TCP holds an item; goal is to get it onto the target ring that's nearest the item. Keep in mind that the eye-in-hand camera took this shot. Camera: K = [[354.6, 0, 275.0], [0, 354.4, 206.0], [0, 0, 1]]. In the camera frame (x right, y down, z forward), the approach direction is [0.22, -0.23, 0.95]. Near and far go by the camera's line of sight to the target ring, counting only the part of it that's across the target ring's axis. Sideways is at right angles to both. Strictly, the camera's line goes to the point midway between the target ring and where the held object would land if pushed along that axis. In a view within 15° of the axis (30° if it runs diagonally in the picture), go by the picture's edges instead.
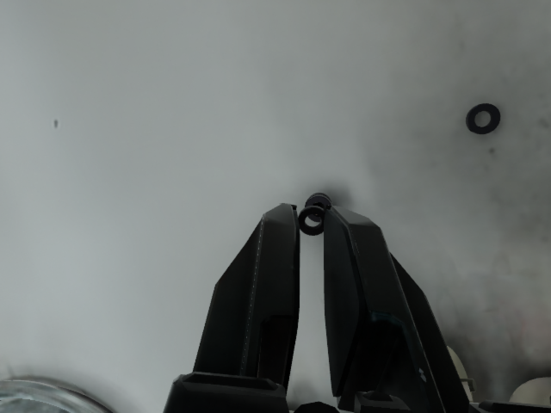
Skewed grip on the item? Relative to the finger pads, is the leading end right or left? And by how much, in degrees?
Can't tell exactly from this view: probably between 13 degrees left and 22 degrees right. I'd look again from closer, or from another side.
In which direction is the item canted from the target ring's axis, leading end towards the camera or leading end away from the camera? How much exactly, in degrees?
Unclear from this view: somewhere between 10 degrees towards and 23 degrees away. A closer look or another angle would help.
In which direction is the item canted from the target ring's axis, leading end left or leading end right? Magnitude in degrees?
Hard to tell from this view: probably between 17 degrees left and 16 degrees right. A closer look or another angle would help.
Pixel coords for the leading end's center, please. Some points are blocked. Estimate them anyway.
(312, 219)
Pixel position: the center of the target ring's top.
(318, 209)
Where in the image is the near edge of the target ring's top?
(324, 197)
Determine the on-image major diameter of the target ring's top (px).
27
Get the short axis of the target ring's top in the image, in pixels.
26
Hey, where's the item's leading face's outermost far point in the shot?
(306, 232)
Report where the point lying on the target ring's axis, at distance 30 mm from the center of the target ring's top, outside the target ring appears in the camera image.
(306, 235)
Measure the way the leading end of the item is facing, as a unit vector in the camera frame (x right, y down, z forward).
[0.05, -0.35, 0.94]
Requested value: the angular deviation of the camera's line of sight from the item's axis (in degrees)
23
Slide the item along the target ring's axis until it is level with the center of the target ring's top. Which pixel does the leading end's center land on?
(317, 208)
